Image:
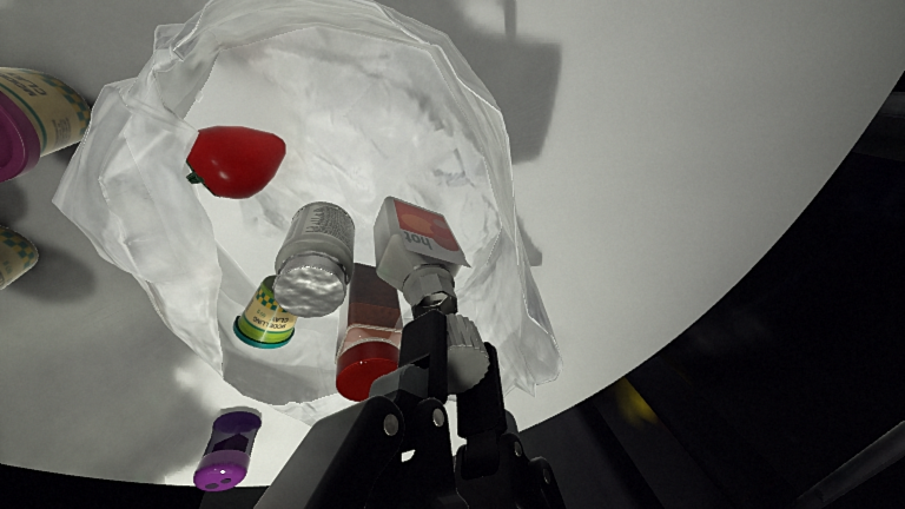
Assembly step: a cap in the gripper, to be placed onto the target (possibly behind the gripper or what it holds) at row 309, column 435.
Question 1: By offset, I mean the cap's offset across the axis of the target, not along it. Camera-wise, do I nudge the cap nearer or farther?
farther
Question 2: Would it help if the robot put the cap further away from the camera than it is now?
Yes
